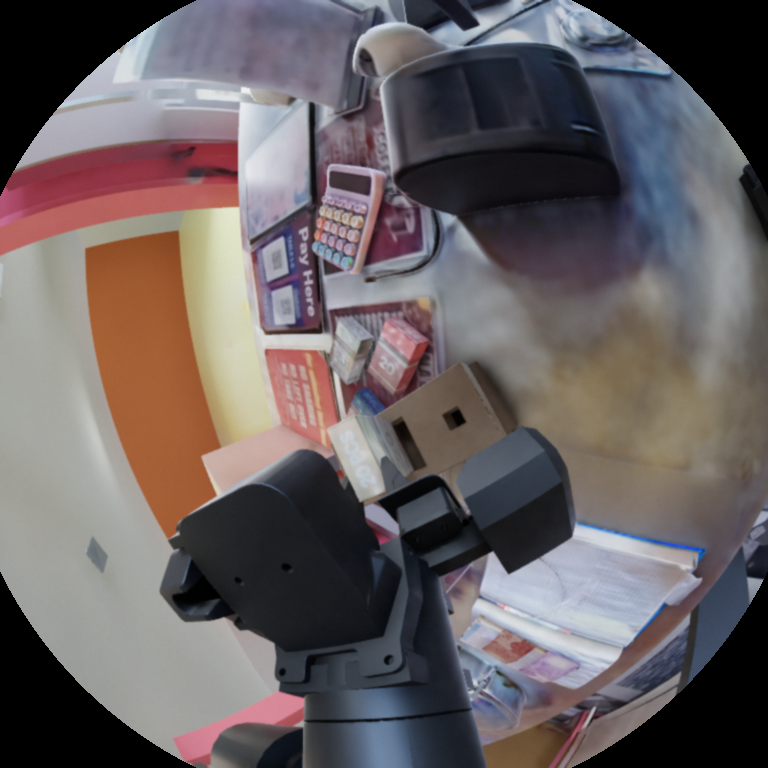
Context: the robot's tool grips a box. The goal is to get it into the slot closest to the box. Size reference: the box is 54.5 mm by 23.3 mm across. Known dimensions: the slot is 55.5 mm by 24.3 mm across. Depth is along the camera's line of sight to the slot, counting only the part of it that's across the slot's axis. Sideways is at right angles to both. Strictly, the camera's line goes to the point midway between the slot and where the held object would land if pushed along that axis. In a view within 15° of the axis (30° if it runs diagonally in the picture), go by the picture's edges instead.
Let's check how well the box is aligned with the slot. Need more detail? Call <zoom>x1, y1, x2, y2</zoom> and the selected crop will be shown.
<zoom>270, 370, 470, 570</zoom>
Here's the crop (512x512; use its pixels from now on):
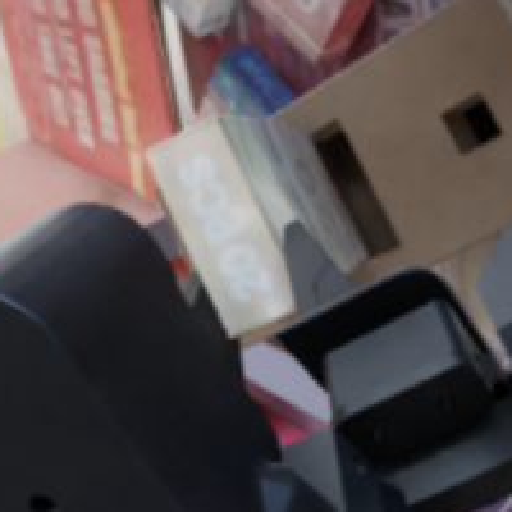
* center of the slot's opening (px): [344, 195]
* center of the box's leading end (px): [308, 203]
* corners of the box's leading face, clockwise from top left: [249, 151], [303, 122], [370, 257], [313, 284]
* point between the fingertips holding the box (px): [254, 259]
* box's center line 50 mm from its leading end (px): [265, 216]
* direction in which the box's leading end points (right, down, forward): [0.28, 0.14, 0.95]
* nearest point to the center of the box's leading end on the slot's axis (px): [314, 204]
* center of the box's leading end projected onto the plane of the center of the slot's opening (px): [338, 194]
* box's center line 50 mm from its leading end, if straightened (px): [231, 226]
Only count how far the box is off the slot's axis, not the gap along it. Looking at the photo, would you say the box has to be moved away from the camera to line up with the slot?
No
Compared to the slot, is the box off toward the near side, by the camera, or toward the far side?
Toward the far side, 2 mm.
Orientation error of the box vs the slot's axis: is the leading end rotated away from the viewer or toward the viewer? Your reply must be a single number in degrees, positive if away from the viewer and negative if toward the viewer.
14
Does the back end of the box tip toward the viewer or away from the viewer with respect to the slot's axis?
toward
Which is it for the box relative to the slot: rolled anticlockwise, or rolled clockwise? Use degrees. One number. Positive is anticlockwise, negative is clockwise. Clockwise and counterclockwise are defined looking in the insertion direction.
-1
